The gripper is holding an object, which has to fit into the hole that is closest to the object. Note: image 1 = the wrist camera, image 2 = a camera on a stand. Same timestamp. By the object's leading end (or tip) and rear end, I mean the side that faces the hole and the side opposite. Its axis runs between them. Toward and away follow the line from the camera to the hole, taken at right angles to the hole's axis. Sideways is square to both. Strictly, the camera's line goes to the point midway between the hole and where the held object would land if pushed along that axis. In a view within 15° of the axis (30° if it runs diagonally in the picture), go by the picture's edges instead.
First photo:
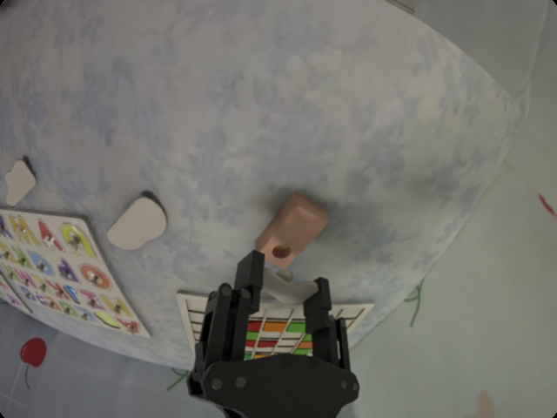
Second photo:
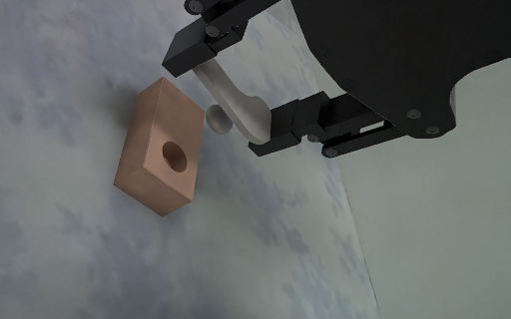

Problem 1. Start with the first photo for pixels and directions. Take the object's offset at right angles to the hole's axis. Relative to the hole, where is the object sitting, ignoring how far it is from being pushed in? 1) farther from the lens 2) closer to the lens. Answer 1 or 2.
2

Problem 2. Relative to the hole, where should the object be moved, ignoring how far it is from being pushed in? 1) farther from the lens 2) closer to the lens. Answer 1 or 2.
1
